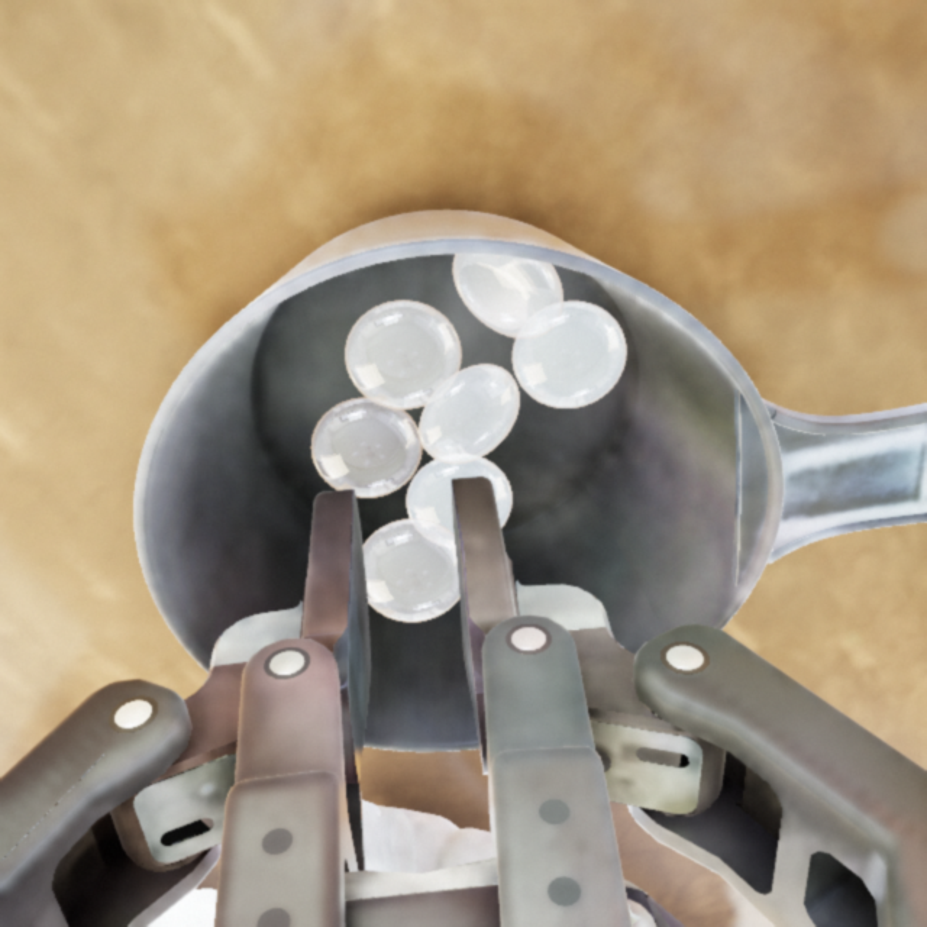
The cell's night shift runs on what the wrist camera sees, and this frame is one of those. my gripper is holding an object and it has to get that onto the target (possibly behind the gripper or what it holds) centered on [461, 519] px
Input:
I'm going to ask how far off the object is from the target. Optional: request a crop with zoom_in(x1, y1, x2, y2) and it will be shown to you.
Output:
zoom_in(270, 410, 530, 670)
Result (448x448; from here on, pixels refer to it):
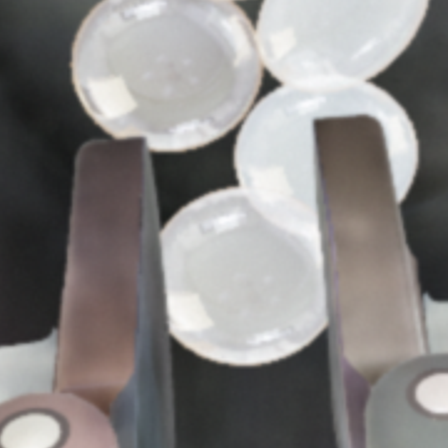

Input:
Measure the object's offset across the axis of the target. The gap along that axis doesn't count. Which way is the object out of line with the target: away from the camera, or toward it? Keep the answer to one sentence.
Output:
It is out of line away from the camera.

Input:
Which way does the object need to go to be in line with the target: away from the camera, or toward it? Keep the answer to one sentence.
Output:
It needs to go toward the camera.

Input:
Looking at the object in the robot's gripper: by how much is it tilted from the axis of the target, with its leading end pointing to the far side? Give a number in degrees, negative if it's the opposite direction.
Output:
7

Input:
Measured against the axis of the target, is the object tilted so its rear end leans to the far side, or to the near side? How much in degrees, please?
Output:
near side, 7 degrees
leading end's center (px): (245, 259)
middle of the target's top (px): (330, 187)
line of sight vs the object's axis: 31 degrees
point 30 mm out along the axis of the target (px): (354, 383)
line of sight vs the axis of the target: 36 degrees
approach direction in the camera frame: [-0.07, -0.53, 0.84]
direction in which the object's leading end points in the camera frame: [-0.07, -0.43, 0.90]
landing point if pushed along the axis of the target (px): (243, 220)
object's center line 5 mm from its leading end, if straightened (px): (247, 290)
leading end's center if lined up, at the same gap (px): (335, 225)
